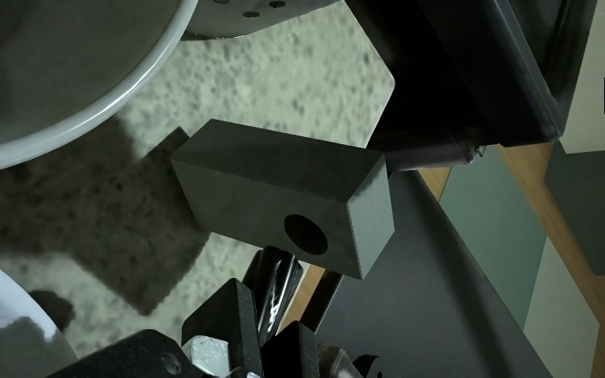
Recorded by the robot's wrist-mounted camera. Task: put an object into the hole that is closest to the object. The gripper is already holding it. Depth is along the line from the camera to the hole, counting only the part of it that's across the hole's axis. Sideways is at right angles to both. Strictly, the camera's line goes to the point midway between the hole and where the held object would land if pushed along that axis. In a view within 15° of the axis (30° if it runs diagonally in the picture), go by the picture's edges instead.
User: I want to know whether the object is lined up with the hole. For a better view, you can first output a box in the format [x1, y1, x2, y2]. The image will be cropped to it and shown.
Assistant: [200, 110, 460, 370]
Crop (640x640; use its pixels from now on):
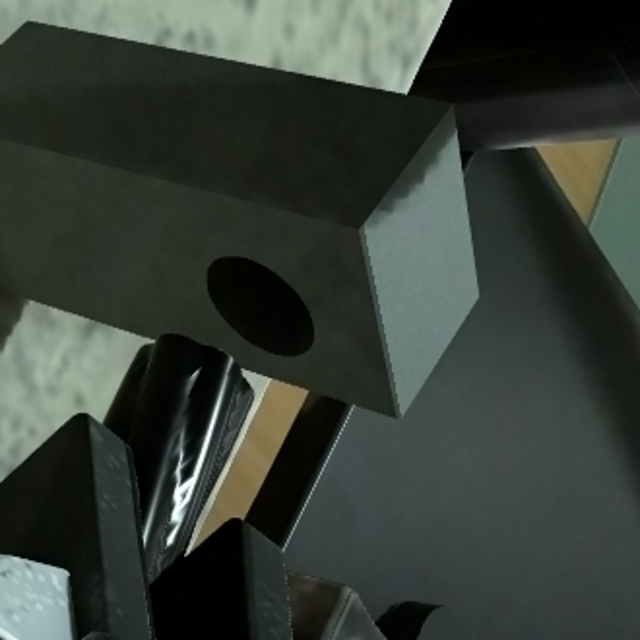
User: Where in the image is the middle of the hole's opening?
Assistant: (259, 307)
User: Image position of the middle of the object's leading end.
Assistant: (198, 369)
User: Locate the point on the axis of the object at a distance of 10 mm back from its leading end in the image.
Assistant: (168, 435)
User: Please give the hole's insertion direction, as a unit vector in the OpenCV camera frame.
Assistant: [0.52, -0.62, 0.59]
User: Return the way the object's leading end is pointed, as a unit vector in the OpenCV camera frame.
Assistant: [0.35, -0.72, 0.60]
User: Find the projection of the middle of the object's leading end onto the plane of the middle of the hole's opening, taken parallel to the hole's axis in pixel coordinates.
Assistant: (283, 260)
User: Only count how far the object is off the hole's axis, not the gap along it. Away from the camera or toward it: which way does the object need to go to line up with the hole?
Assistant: away
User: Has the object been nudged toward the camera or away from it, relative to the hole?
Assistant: Toward it
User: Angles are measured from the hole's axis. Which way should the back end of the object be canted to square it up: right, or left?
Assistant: It should be canted left.
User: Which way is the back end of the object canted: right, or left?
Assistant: It's canted right.
